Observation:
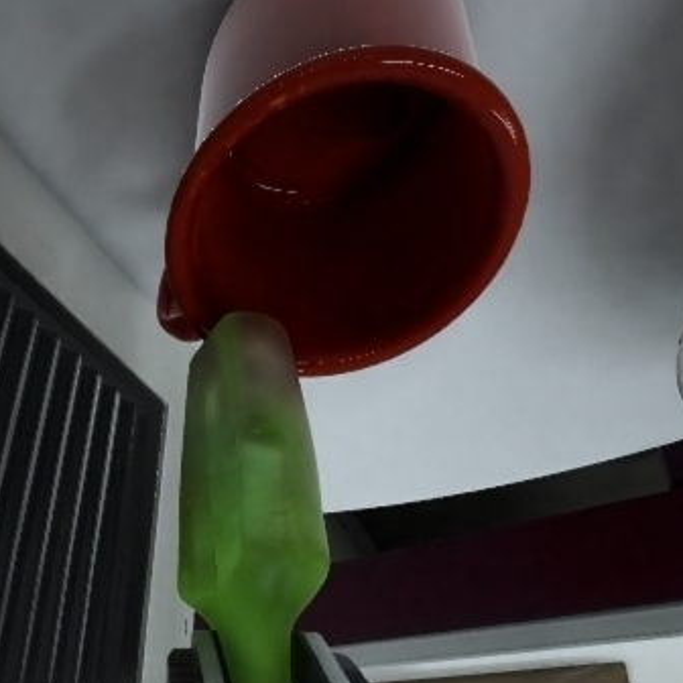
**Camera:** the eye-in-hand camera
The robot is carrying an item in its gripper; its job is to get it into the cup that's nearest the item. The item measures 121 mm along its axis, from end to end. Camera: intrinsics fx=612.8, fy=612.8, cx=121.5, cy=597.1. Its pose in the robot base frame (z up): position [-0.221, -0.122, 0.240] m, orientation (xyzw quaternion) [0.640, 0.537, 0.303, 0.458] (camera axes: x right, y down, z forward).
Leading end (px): [236, 349]
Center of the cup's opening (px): [331, 257]
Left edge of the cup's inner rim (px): [179, 277]
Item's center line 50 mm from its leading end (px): [244, 487]
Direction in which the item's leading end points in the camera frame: [0.02, -0.94, 0.34]
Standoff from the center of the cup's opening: 4.2 mm
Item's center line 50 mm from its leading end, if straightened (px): [231, 480]
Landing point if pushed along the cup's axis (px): [236, 339]
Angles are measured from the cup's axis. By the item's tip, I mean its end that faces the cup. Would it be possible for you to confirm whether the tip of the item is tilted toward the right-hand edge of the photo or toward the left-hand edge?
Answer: It is tilted toward the left-hand edge.
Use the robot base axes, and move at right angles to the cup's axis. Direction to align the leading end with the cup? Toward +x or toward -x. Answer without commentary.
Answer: -x
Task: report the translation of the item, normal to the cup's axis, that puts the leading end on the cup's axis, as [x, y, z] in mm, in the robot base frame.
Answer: [-24.6, 27.3, 0.0]
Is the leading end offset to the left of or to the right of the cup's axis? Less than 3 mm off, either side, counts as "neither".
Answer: Left
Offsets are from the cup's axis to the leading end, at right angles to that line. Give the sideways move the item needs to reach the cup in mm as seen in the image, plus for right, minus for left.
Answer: +27.0 mm
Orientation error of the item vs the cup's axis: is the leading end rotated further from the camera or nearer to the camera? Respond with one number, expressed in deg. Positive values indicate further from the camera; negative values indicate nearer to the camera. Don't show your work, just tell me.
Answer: -4
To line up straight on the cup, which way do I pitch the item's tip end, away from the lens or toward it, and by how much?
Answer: Away from the lens, 4°
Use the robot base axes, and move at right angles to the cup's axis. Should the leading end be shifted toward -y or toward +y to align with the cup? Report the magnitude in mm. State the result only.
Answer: +y, 27.3 mm
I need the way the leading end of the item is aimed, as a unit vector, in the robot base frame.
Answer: [-0.08, -0.07, -0.99]
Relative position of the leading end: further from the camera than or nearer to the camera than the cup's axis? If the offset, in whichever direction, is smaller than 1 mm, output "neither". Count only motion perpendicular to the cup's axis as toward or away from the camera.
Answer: Further
